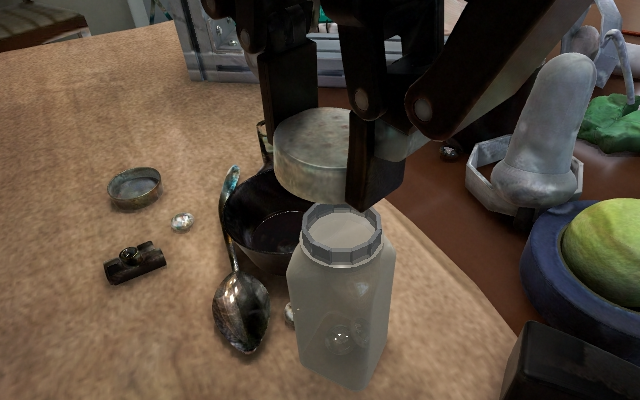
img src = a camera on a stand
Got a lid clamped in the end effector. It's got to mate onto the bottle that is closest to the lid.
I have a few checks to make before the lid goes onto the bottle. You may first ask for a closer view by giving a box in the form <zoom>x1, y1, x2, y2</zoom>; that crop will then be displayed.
<zoom>240, 100, 450, 310</zoom>
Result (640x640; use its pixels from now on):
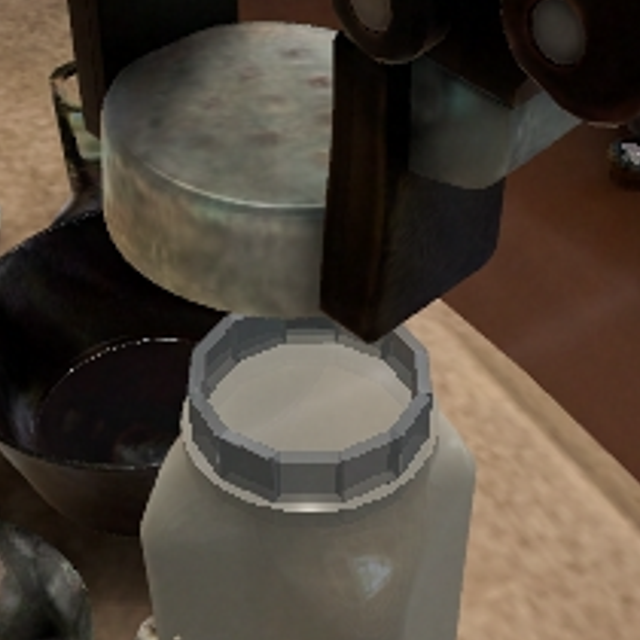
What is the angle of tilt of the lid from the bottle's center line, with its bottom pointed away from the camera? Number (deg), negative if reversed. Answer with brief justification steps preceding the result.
Bottom at (270, 214)
10 mm back along its center line: (276, 146)
If it were straight, that would be at (267, 145)
The difference has a component of 0.4 px nearer to the camera
At about 4.72 px/mm, that's 0.4 / 4.72 = 0.1 mm
Its rear end leans asin(0.1 / 10) = 1° that way, so its bottom points further from the camera
Answer: +1
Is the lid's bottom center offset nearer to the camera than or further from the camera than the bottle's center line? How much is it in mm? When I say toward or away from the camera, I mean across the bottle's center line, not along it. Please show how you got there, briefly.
Bottom at (270, 214), bottle at (308, 371)
Gap along the axis ≈ 32.7 mm
Pushed straight on, it lands at (277, 402)
Its miss has a component of 29.6 px nearer to the camera
Scale that way ≈ 4.95 px/mm
Offset = 29.6 / 4.95 = 6.0 mm
Answer: 6.0 mm nearer
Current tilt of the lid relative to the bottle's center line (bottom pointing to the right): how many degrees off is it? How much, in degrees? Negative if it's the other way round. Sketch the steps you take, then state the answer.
Bottom at (270, 214)
10 mm back along its center line: (276, 146)
If it were straight, that would be at (267, 145)
The difference has a component of 8.2 px to the right
At about 8.47 px/mm, that's 8.2 / 8.47 = 1.0 mm
Its rear end leans asin(1.0 / 10) = 6° that way, so its bottom points to the left
Answer: -6
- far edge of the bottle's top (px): (305, 292)
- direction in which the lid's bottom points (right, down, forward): [-0.05, 0.75, 0.66]
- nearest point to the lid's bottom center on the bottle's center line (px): (306, 184)
